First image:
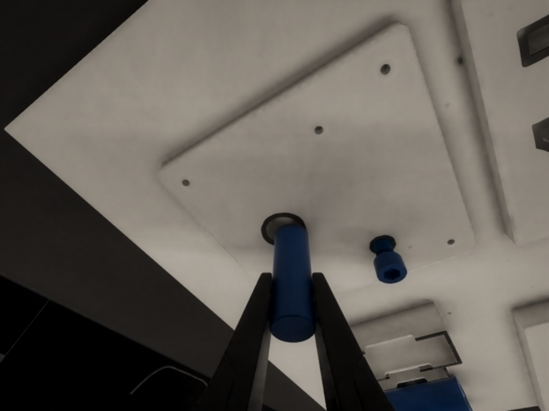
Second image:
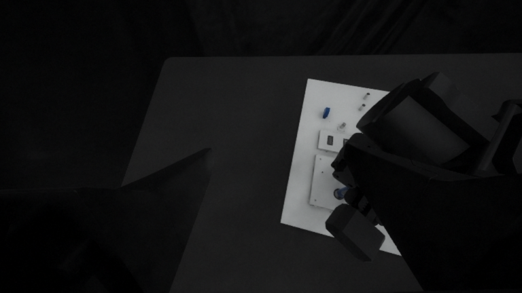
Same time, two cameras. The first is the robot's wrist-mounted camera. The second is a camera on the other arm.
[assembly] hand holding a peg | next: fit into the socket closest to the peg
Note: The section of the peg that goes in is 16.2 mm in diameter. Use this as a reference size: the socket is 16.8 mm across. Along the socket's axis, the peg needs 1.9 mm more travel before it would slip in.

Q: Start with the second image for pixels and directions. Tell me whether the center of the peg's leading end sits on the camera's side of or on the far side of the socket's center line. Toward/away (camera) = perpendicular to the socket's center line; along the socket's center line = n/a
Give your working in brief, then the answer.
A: The second image: leading end at (341, 193), socket at (339, 194)
The first image: leading end at (291, 236), socket at (283, 231)
Let g be the gap along the axis, d the offset away from the second image's camera, and s the offset downward in the second image
s ≈ -0.4 mm
In the second image it looks 4.6 mm out along the axis: 0.39 g + 0.92 d = 4.6
In the first image it looks 2.3 mm out along the axis: 0.65 g + 0.33 d + 0.69 s = 2.3
Solving: g = 1.8 mm, d = 4.2 mm
Final answer: far side

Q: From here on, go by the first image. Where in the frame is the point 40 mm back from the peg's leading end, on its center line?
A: (292, 305)

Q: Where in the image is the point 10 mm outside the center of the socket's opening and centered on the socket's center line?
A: (283, 245)

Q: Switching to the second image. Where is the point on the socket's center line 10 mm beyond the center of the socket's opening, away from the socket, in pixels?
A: (341, 193)

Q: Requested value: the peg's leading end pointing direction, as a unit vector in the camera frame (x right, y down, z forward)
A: [0.04, 0.41, 0.91]

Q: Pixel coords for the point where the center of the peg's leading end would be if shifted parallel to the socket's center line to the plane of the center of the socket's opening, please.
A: (340, 193)

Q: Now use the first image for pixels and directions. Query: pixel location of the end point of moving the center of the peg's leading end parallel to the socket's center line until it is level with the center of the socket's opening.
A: (291, 233)
